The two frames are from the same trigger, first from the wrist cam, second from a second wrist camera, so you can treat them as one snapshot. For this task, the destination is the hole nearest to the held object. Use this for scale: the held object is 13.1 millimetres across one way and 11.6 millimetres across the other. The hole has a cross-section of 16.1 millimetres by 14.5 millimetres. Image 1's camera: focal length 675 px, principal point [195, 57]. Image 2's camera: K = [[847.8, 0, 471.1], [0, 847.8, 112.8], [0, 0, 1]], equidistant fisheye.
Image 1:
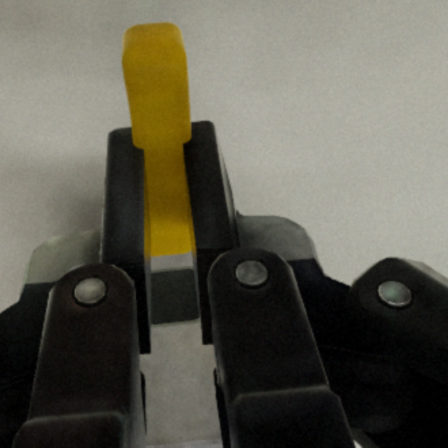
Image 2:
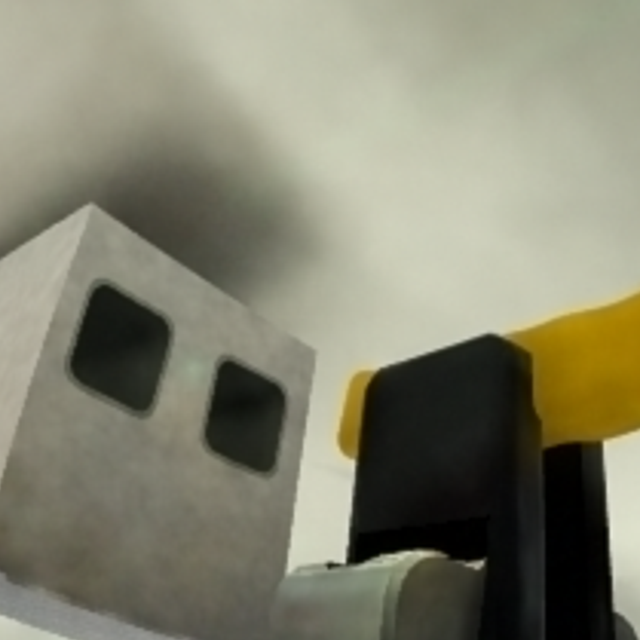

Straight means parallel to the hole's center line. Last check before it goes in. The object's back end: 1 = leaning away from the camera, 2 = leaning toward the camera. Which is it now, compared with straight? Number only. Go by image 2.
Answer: 2
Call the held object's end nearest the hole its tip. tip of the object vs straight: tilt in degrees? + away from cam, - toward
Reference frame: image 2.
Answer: +3°
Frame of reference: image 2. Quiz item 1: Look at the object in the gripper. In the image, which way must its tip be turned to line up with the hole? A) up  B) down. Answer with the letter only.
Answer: B
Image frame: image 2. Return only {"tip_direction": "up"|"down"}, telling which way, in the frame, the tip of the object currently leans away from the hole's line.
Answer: {"tip_direction": "up"}
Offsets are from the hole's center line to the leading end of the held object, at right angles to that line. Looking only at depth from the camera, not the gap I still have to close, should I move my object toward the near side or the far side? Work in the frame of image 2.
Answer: Toward the far side.
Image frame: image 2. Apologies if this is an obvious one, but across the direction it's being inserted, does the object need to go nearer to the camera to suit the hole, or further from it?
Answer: further
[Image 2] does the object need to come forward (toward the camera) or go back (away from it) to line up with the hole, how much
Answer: back, 3 mm
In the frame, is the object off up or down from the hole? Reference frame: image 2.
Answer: down
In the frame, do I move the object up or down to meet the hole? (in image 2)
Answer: up
